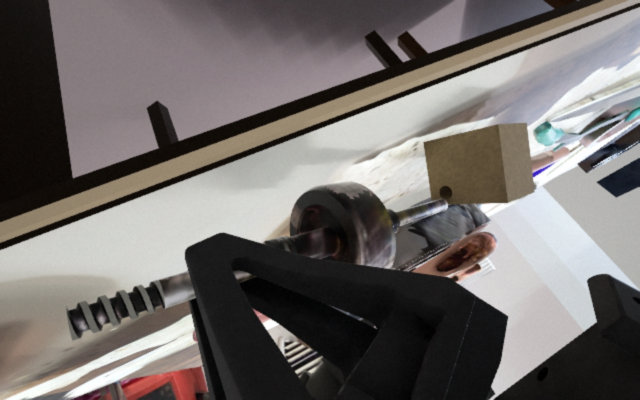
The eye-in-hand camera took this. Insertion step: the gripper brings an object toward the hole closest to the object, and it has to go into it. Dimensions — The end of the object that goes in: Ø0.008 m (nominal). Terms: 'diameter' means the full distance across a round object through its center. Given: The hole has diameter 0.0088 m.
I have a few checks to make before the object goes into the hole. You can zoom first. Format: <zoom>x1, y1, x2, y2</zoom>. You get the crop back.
<zoom>370, 170, 470, 270</zoom>
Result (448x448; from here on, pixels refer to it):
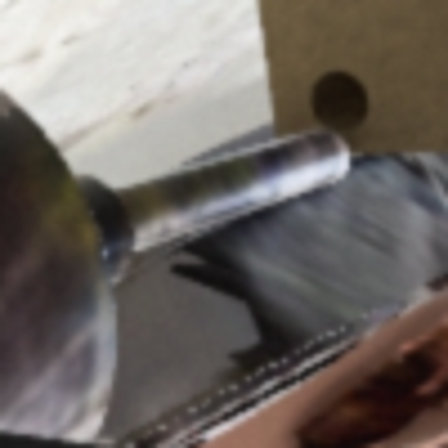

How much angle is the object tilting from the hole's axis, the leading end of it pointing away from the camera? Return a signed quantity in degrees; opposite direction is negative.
+5

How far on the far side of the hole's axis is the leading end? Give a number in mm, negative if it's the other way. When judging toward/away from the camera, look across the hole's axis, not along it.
+4.3

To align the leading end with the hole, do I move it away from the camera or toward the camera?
Toward

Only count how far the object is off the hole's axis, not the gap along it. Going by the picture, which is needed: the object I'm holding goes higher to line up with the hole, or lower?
higher

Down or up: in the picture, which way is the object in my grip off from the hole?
down

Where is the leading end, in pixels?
[325, 155]

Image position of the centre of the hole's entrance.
[339, 101]

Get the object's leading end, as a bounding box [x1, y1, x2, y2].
[299, 127, 352, 182]

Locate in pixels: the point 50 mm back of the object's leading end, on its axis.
[119, 220]

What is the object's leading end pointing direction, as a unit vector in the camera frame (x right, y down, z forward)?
[0.76, -0.15, 0.63]

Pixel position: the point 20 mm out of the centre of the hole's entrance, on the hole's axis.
[254, 125]

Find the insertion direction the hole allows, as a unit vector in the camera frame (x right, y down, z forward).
[0.81, -0.17, 0.56]

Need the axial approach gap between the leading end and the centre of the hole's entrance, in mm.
0.8 mm

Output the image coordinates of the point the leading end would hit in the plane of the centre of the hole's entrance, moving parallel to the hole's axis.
[328, 153]

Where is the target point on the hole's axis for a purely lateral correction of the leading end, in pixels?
[335, 102]
